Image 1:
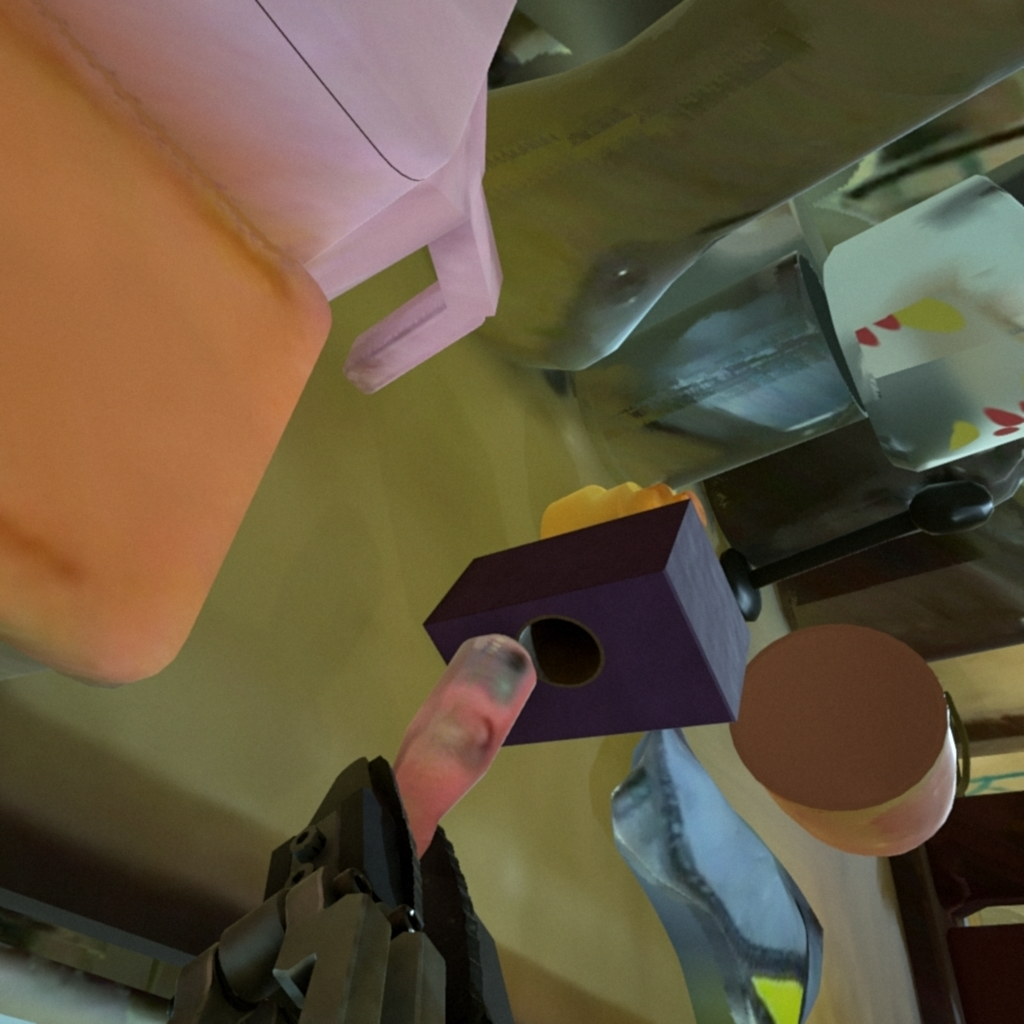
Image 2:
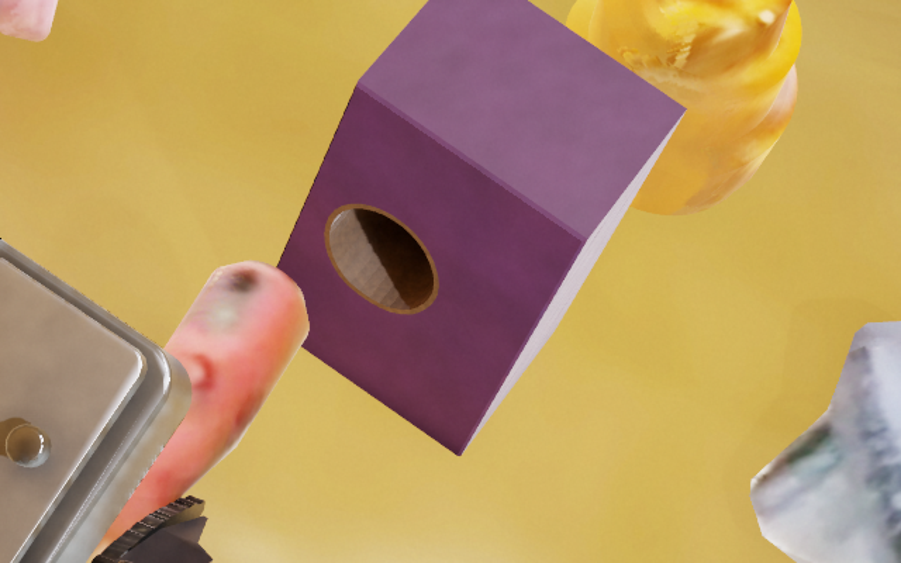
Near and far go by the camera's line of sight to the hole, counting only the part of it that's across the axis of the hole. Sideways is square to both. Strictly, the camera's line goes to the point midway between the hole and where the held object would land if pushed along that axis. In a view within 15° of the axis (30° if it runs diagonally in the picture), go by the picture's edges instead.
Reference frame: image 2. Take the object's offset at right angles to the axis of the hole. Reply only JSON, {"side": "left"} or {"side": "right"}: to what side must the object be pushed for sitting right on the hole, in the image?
{"side": "right"}
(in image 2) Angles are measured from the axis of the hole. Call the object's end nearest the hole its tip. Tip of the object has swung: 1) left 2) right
1
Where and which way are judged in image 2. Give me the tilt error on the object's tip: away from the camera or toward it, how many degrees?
Toward the camera, 7°
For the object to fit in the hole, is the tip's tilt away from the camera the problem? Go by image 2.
No
